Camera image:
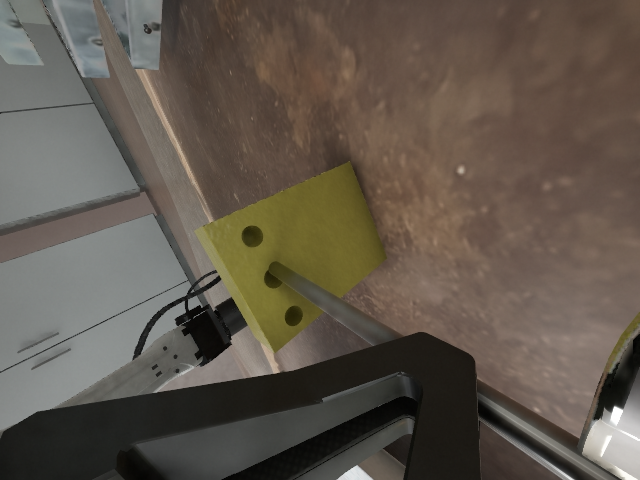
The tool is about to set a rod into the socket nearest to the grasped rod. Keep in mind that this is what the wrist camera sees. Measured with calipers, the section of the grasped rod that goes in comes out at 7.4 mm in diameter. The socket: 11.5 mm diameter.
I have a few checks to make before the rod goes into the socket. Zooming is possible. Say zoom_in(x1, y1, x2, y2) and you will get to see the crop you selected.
zoom_in(230, 210, 330, 310)
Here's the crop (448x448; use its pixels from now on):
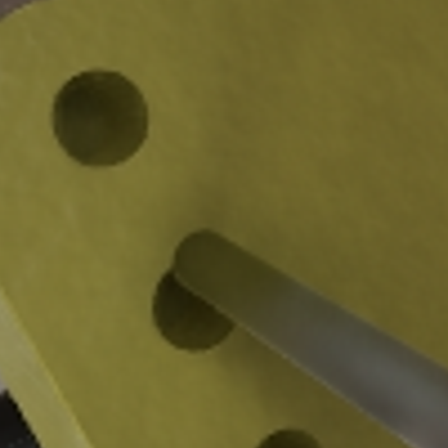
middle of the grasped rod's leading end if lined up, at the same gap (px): x=202, y=304
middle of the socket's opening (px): x=197, y=303
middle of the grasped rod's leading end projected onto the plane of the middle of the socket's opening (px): x=191, y=255
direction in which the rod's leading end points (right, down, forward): [-0.59, -0.20, 0.78]
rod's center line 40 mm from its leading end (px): x=390, y=380
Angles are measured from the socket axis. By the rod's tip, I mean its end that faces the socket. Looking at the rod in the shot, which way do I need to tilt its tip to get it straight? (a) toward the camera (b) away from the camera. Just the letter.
b
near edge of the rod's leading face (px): x=169, y=252
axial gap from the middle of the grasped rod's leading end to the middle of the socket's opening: 1.5 mm
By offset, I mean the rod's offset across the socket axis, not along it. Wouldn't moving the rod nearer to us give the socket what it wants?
No
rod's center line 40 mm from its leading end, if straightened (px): x=375, y=277
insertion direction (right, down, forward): [-0.56, 0.04, 0.83]
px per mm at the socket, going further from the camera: 7.6
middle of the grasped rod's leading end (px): x=196, y=256
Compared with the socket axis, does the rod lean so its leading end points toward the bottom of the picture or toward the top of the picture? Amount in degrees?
up, 13°
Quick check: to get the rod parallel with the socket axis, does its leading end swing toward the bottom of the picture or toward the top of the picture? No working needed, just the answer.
down
